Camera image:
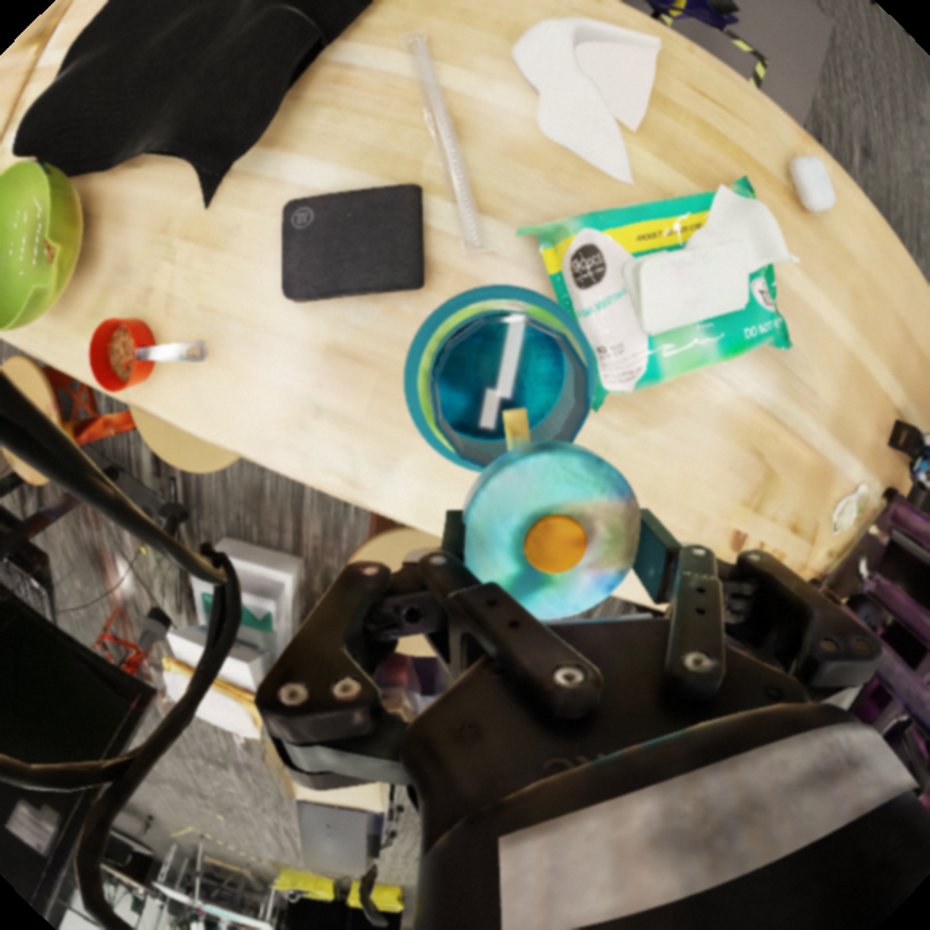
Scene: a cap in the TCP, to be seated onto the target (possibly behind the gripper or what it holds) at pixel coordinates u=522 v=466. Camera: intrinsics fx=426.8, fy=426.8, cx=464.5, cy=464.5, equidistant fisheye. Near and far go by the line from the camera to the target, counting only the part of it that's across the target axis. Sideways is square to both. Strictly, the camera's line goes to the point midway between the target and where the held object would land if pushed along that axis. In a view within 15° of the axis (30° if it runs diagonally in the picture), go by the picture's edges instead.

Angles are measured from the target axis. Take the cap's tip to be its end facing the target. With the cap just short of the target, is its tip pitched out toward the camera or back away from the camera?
Back away from the camera

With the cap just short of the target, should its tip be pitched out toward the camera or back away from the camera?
Out toward the camera

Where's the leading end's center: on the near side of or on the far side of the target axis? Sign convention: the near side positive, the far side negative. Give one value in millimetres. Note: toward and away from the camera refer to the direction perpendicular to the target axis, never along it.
-25.0

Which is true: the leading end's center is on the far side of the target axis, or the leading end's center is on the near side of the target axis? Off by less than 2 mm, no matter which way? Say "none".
Far side

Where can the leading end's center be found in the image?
(547,526)

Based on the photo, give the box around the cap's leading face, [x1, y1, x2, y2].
[460, 440, 629, 601]

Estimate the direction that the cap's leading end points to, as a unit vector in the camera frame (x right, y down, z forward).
[0.01, -0.21, 0.98]

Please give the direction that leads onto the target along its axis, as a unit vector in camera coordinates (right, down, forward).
[-0.02, -0.34, 0.94]

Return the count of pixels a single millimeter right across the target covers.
2.6

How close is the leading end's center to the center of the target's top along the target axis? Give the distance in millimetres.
6.5 mm

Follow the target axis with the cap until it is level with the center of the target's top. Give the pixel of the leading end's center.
(544,519)

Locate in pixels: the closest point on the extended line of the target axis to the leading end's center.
(525,472)
